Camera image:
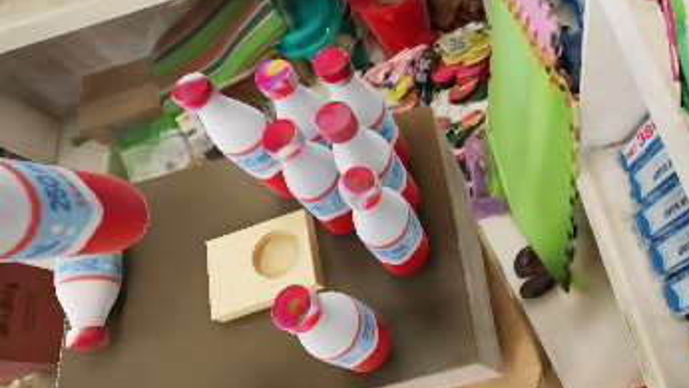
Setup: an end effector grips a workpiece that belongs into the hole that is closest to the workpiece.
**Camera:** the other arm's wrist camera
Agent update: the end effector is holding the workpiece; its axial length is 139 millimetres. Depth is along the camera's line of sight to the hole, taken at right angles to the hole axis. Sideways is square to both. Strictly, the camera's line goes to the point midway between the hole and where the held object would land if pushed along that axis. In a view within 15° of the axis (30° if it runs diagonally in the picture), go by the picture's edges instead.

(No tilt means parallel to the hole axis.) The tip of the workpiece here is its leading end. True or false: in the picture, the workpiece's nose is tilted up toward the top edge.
True

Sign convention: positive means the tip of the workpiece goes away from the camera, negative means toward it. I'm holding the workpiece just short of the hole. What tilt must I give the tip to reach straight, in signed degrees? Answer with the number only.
-24.6

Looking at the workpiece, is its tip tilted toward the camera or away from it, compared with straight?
away

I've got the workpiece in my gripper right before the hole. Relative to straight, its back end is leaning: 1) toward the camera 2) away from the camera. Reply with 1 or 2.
1

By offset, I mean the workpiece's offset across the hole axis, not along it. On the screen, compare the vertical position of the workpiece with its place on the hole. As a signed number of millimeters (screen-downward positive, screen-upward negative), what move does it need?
-23.2 mm

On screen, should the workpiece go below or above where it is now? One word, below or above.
above

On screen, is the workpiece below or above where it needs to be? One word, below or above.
below
